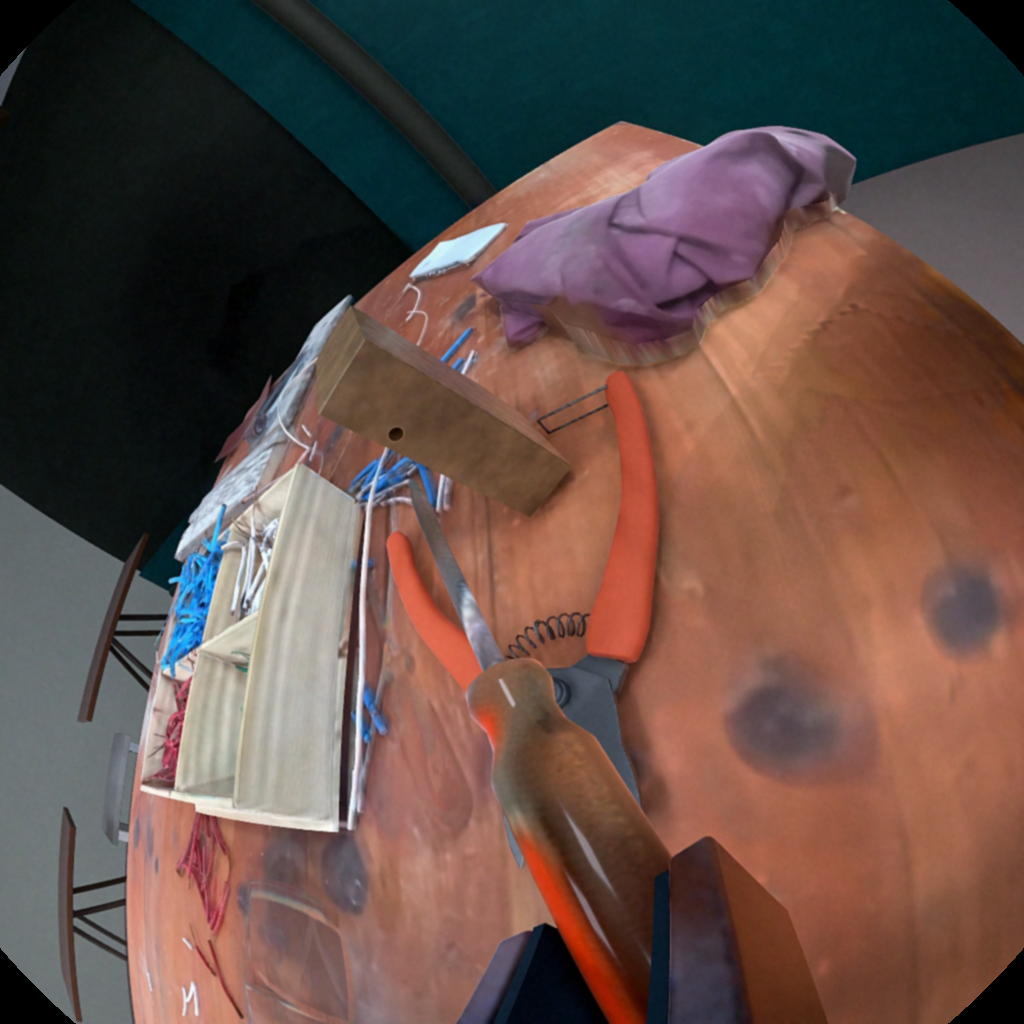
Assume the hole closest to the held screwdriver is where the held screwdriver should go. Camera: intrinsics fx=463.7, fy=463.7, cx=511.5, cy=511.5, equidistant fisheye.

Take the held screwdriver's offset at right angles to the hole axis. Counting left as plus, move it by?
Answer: -0.9 mm
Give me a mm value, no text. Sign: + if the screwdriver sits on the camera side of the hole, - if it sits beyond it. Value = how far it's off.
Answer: 1.7
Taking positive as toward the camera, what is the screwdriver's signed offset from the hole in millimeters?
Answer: +1.7 mm
